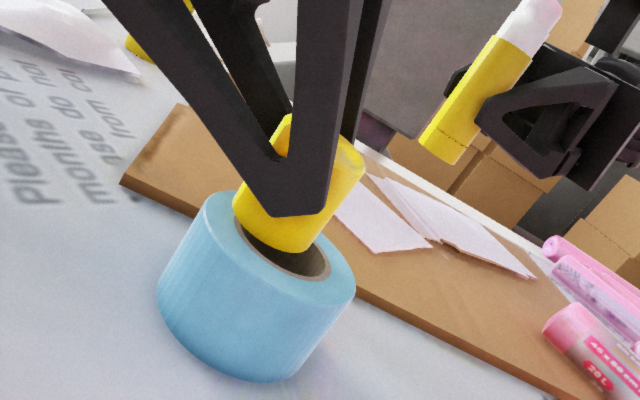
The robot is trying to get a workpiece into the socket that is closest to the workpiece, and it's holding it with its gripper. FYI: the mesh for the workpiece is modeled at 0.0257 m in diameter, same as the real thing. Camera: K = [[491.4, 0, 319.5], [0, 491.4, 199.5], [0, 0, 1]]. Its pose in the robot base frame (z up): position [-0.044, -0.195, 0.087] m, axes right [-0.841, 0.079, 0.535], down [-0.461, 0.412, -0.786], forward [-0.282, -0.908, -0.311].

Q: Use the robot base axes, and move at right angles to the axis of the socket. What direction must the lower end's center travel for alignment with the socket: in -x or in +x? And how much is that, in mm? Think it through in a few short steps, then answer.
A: Move right ≈ 6.2 mm, along [-0.97, 0.26, 0.00]
Move away from the camera ≈ -2.6 mm, along [-0.26, -0.97, 0.00]
x: 6.2 × -0.97 + -2.6 × -0.26 = -5.3 mm
Final answer: -x, 5.3 mm
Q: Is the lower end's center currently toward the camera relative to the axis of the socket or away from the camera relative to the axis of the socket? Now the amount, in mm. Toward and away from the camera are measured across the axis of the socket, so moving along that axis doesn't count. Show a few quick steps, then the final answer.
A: Lower end at [272, 220], socket at [284, 242]
Gap along the axis ≈ 2.6 mm
Pushed straight in, it lands at [268, 227]
Its miss has a component of 3.8 px away from the camera
Scale that way ≈ 1.45 px/mm
Offset = 3.8 / 1.45 = 2.6 mm
Final answer: away, 2.6 mm
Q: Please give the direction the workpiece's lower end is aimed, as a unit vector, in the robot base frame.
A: [0.00, -0.09, -1.00]
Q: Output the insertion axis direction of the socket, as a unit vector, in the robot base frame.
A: [0.00, 0.00, -1.00]
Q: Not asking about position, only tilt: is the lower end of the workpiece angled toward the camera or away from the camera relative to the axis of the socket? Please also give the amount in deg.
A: away, 5 degrees
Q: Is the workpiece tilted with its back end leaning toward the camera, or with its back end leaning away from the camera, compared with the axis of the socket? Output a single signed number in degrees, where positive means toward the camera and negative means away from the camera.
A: 5
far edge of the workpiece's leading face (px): [284, 204]
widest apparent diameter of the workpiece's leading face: 90 px
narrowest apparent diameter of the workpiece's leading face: 43 px
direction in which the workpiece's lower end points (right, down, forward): [-0.54, 0.74, 0.39]
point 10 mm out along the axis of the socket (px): [302, 215]
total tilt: 5 degrees
